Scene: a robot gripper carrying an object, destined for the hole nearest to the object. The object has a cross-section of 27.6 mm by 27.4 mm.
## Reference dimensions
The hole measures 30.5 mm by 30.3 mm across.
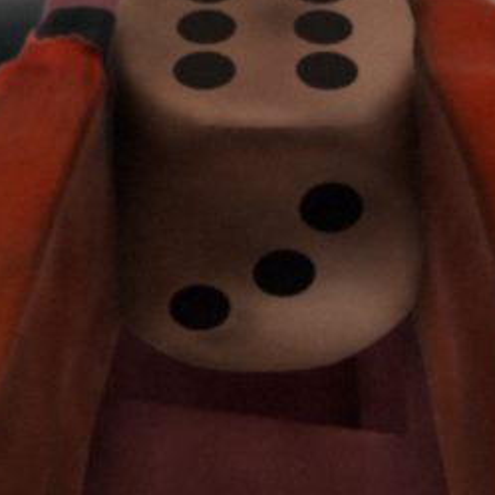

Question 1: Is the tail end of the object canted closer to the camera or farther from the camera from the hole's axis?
Closer
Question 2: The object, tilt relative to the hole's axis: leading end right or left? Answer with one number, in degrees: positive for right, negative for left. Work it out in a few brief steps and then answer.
Leading end at (260, 262)
20 mm back along its center line: (263, 103)
If it were straight, that would be at (298, 101)
The difference has a component of 33.8 px left
At about 10.73 px/mm, that's 33.8 / 10.73 = 3.2 mm
Its tail end leans asin(3.2 / 20) = 9° that way, so its leading end points right
Final answer: +9
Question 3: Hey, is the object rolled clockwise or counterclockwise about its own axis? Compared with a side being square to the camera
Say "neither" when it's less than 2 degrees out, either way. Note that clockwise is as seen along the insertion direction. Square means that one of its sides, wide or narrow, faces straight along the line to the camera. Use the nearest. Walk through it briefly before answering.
Across its leading end, its midline runs from (121, 263) to (397, 262)
Square to the camera, that would run from (122, 260) to (397, 264)
So it's rolled about 1° counterclockwise
Final answer: neither
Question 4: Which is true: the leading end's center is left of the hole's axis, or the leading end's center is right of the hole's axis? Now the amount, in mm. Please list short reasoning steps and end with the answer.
Leading end at (260, 262), hole at (250, 290)
Gap along the axis ≈ 4.0 mm
Pushed straight in, it lands at (253, 292)
Its miss has a component of 3.1 px right
Scale that way ≈ 9.89 px/mm
Offset = 3.1 / 9.89 = 0.3 mm
Final answer: Right, 0.3 mm
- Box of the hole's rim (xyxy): [78, 170, 409, 436]
